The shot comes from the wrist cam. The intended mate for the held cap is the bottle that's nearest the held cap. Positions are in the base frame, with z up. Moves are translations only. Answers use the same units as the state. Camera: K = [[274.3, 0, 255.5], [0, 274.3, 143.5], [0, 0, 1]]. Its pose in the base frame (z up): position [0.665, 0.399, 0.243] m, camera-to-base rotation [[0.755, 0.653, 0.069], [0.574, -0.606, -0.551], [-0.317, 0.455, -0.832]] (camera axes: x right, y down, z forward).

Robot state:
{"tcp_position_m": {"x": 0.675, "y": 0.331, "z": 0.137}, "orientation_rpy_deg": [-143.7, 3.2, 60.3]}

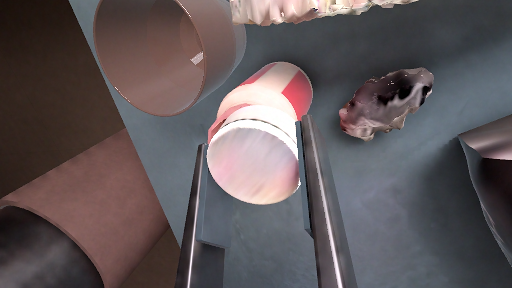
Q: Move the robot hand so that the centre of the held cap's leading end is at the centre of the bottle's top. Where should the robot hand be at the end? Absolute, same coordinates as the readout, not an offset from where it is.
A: {"x": 0.668, "y": 0.319, "z": 0.134}
